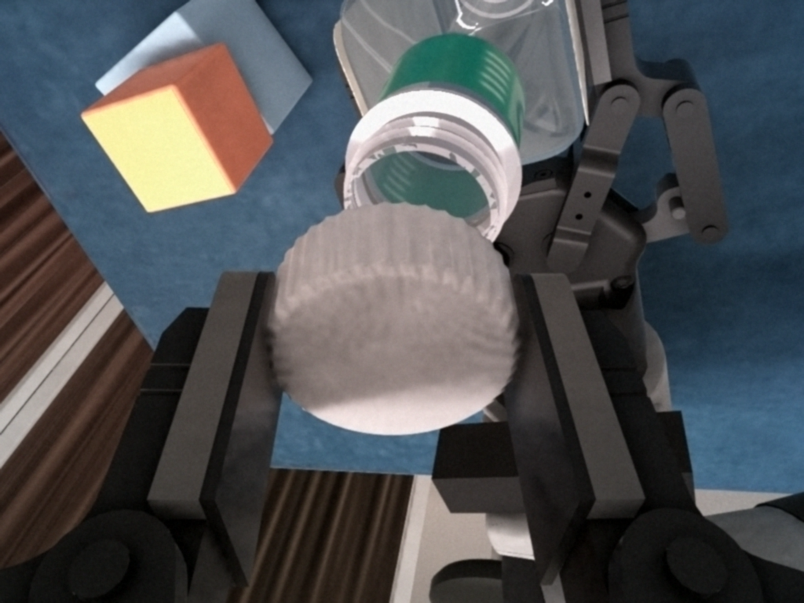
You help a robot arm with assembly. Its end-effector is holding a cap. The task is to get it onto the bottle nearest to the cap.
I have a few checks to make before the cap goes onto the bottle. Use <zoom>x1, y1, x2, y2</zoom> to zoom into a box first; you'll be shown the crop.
<zoom>130, 0, 560, 430</zoom>
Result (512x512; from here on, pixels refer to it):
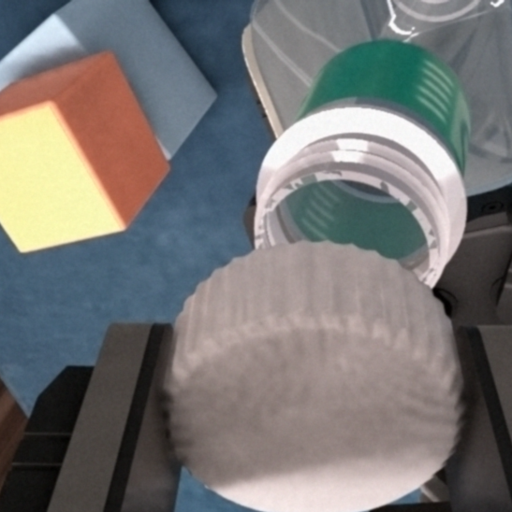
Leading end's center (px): (313, 355)
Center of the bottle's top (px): (344, 256)
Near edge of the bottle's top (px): (369, 174)
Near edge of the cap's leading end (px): (346, 240)
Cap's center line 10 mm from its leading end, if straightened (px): (297, 409)
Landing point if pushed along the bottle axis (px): (347, 243)
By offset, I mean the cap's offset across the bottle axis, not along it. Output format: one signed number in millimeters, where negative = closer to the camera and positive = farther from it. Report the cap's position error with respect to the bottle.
-2.5
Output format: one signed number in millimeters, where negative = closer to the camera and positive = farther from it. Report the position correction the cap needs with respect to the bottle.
2.5
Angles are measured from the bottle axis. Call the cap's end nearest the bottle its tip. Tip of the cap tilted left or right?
Left
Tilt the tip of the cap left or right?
Right
